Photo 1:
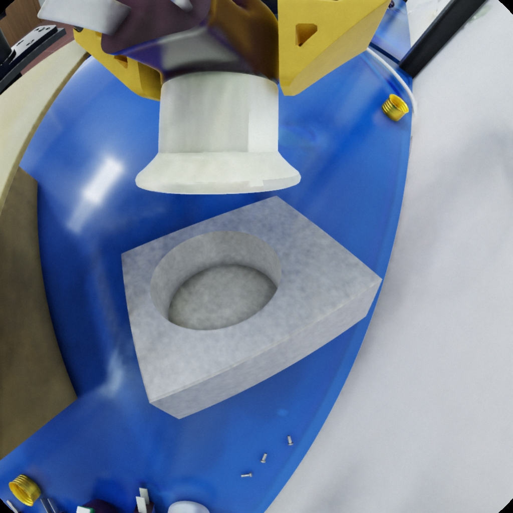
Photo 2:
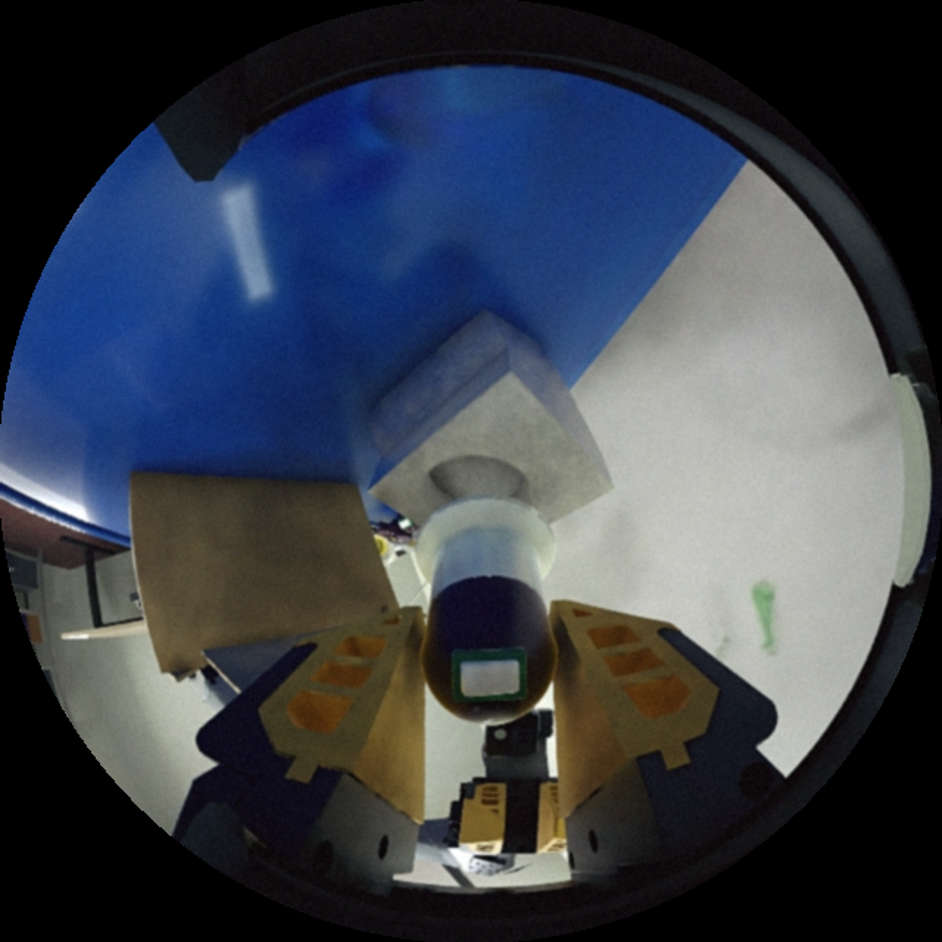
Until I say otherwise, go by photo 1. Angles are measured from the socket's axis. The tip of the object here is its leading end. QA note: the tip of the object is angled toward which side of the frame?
Left
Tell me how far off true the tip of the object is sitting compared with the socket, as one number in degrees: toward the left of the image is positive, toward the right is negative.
10°
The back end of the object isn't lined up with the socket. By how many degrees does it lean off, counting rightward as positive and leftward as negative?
+10°
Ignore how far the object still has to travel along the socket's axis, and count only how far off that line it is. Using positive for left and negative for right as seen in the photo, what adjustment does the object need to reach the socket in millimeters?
+8.3 mm
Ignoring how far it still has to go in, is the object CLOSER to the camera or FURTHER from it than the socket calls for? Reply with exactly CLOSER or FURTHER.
FURTHER
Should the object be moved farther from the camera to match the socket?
No
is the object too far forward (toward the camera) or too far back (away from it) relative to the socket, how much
too far back, 4.4 mm
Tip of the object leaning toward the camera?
Yes
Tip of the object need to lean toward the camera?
No
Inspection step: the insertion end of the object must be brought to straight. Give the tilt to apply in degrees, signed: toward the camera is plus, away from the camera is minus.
-13°
